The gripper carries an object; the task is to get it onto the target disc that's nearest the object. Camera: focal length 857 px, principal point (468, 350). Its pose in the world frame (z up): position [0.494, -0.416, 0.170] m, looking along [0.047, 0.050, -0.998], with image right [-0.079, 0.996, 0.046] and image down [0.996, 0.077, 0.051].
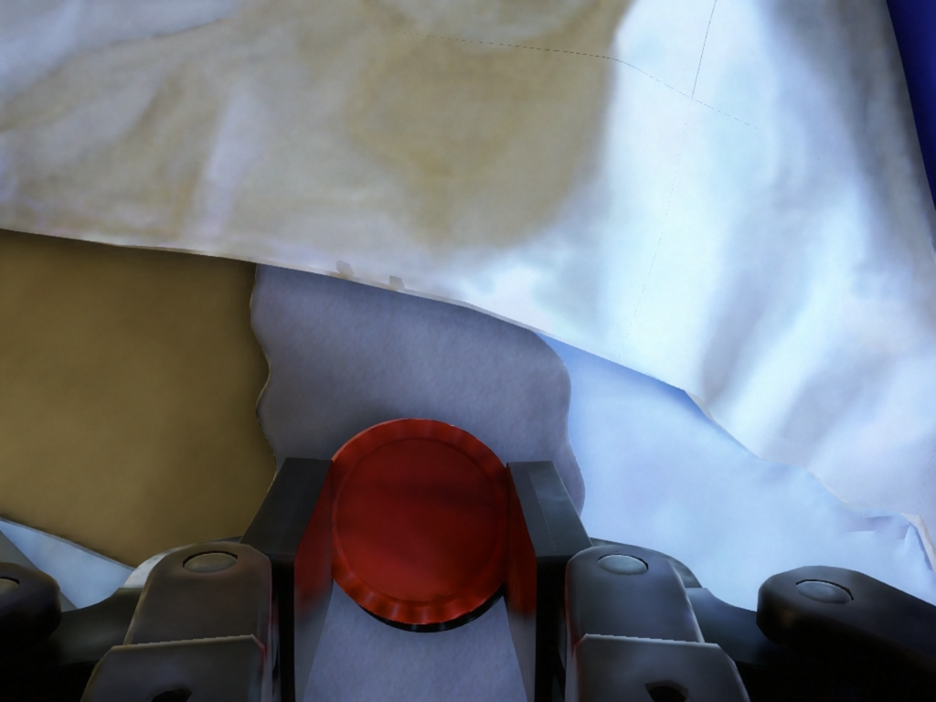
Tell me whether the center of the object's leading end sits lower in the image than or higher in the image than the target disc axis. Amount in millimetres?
Higher, 5.0 mm
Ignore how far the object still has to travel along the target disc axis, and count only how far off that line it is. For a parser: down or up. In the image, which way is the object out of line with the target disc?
up
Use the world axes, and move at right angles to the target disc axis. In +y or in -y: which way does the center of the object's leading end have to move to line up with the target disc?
+y
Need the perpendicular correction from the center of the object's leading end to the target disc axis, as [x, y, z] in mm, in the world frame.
[4.8, 2.4, 0.0]
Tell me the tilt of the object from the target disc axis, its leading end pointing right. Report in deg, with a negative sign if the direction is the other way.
0
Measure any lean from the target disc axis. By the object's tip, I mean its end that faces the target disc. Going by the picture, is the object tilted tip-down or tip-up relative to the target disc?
tip-down
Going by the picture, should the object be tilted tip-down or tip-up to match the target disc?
tip-up
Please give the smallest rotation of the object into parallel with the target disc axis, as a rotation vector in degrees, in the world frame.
[0, 5, 0]
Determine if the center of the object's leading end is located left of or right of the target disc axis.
Left
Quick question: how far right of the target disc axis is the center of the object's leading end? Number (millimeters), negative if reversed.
-2.0
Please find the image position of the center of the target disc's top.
(426, 540)
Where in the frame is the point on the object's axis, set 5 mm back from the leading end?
(414, 521)
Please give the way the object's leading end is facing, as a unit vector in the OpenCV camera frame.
[-0.05, 0.04, 1.00]
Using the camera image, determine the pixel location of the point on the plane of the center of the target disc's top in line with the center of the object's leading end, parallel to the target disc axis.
(414, 510)
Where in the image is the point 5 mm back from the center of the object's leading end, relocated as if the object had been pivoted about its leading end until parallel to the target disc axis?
(413, 524)
